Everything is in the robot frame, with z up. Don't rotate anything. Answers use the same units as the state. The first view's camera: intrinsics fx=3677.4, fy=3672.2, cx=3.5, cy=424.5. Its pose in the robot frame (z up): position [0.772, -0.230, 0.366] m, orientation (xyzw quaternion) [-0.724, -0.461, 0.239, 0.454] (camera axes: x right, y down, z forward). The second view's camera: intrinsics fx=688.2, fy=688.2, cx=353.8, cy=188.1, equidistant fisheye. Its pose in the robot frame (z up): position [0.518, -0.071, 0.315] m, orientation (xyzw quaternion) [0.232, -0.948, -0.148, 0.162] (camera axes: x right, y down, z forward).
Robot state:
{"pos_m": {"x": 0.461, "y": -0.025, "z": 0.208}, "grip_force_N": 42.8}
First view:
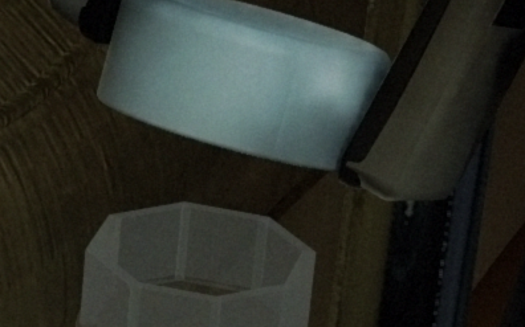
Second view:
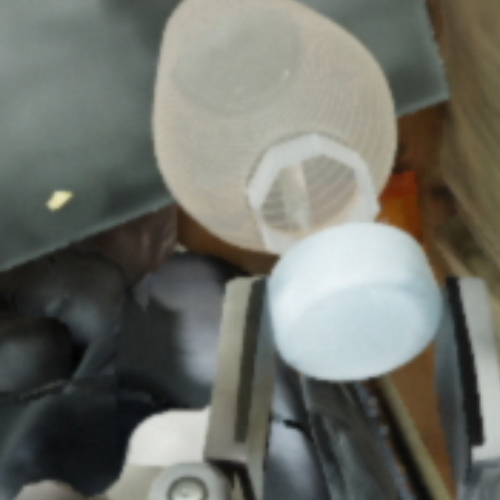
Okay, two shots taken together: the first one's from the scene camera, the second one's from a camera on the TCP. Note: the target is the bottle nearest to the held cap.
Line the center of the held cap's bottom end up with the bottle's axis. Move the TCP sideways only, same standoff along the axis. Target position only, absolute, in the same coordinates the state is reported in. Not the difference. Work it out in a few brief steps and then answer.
Now at {"x": 0.461, "y": -0.025, "z": 0.208}
Move by {"x": 0.009, "y": -0.008, "z": 0.000}
x: 0.461 + 0.009 = 0.470
y: -0.025 - 0.008 = -0.033
z: 0.208 + 0.000 = 0.208
So: {"x": 0.470, "y": -0.033, "z": 0.208}
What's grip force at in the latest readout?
42.8 N
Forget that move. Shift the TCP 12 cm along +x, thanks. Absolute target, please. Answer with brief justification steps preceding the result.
Now at {"x": 0.461, "y": -0.025, "z": 0.208}
Move by {"x": 0.120, "y": 0.000, "z": 0.000}
x: 0.461 + 0.120 = 0.581
y: -0.025 + 0.000 = -0.025
z: 0.208 + 0.000 = 0.208
So: {"x": 0.581, "y": -0.025, "z": 0.208}
